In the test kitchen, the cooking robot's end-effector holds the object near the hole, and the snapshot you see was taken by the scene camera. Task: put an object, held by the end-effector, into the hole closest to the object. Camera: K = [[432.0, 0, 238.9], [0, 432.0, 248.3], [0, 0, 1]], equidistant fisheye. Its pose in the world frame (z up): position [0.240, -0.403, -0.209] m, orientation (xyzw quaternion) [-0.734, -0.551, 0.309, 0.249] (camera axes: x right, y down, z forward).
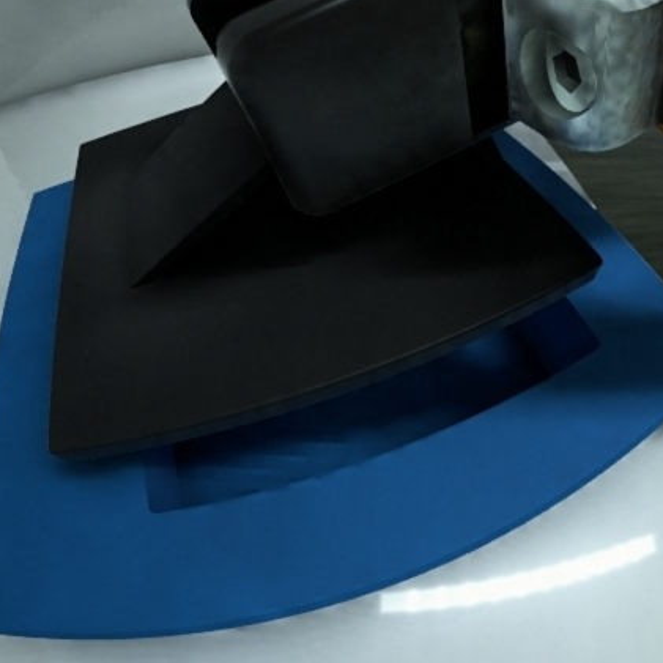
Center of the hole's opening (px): (329, 260)
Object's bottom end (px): (277, 200)
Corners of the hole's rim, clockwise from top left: (129, 201), (409, 128), (602, 345), (149, 514)
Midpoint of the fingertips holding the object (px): (232, 86)
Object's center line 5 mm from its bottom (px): (272, 174)
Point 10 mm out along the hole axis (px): (326, 216)
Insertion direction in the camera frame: [0.18, 0.71, 0.68]
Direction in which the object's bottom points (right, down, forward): [0.22, 0.67, 0.70]
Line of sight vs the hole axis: 43 deg
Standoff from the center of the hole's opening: 12.5 mm
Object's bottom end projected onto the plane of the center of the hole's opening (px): (286, 257)
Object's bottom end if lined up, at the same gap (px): (326, 203)
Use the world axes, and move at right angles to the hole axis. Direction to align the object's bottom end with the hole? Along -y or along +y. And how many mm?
6.5 mm +y
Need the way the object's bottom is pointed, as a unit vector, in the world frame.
[-0.03, 0.05, -1.00]
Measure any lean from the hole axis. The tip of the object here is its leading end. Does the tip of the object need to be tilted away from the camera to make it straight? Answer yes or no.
no
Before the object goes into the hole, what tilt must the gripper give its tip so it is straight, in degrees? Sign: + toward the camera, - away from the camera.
+2°
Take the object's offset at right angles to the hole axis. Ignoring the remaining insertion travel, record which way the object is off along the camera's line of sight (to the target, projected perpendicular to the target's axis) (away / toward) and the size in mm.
Away, 1.9 mm
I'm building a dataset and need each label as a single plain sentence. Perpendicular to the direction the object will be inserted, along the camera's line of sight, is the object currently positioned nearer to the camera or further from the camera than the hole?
It is positioned further from the camera.
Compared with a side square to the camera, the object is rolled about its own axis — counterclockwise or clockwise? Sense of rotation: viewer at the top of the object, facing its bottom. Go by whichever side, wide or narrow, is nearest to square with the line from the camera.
Counterclockwise
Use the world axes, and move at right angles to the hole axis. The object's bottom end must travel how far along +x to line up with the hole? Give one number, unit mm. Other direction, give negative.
3.6
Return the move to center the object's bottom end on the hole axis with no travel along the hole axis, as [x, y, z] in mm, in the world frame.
[3.6, 6.5, 0.0]
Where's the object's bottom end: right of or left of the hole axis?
Left
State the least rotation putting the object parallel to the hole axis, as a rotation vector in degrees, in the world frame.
[-3, -1, 0]
